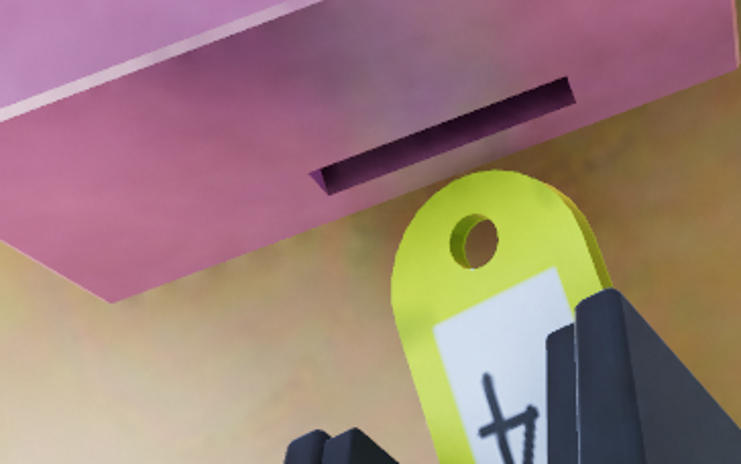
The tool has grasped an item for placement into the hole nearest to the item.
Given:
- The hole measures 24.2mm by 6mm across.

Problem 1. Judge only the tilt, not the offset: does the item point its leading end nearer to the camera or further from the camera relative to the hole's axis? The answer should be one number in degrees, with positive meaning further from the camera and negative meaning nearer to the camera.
-2

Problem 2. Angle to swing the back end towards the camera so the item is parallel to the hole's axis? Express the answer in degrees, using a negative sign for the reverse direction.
2

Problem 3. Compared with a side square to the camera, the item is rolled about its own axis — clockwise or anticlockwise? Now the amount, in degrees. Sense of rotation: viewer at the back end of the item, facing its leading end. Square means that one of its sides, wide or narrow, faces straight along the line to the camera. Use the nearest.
Anticlockwise, 25 degrees

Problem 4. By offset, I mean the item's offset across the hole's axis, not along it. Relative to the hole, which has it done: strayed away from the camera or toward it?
away

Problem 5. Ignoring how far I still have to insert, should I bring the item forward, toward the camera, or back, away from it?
I should bring it forward.

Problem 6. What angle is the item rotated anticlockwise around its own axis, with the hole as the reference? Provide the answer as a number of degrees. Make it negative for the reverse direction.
19

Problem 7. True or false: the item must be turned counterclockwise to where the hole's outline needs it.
False
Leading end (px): (461, 184)
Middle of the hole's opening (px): (444, 137)
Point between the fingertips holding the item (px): (522, 449)
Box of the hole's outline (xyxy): [307, 75, 576, 196]
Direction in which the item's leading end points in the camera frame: [-0.33, -0.90, 0.29]

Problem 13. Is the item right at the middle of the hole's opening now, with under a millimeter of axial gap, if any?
Yes
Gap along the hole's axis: 0 mm
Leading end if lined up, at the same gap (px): (445, 137)
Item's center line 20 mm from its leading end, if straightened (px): (525, 373)
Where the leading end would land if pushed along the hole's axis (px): (460, 183)
